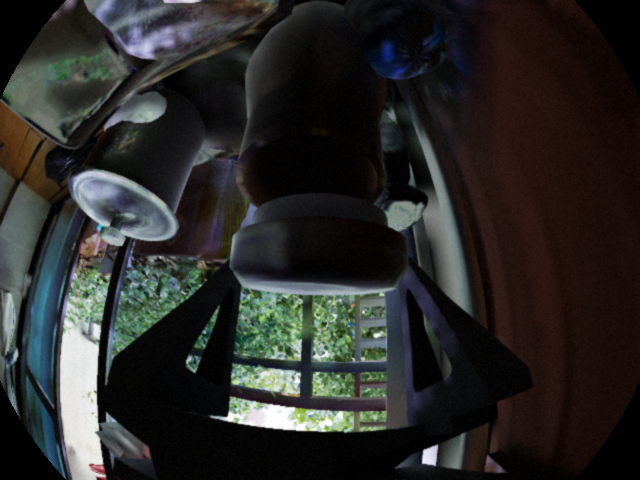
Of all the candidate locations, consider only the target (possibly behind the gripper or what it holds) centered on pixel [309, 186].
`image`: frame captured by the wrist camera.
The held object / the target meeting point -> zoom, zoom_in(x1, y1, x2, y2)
zoom_in(210, 80, 460, 330)
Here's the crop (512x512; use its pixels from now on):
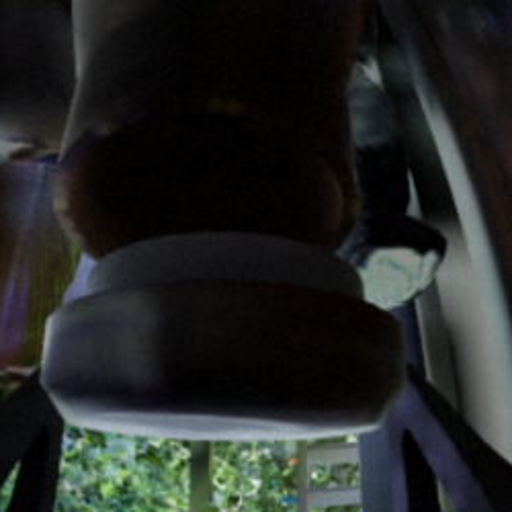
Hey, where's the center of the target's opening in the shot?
[204, 217]
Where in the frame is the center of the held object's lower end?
[224, 296]
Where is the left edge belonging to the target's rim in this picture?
[69, 216]
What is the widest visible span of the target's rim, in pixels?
275
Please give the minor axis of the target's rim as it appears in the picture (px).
175
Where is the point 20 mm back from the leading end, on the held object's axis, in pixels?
[223, 378]
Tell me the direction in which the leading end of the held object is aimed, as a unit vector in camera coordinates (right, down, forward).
[0.02, -0.96, 0.29]
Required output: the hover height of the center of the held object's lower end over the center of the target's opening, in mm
22
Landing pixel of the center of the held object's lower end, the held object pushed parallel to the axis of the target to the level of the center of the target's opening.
[226, 223]
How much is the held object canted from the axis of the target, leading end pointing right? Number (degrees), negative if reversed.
-1
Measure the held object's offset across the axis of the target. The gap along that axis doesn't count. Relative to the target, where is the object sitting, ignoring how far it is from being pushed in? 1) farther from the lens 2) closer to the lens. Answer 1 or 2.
1
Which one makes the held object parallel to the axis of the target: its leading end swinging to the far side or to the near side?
Far side
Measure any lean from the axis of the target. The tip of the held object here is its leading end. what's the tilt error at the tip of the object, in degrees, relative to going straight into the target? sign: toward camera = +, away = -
+9°
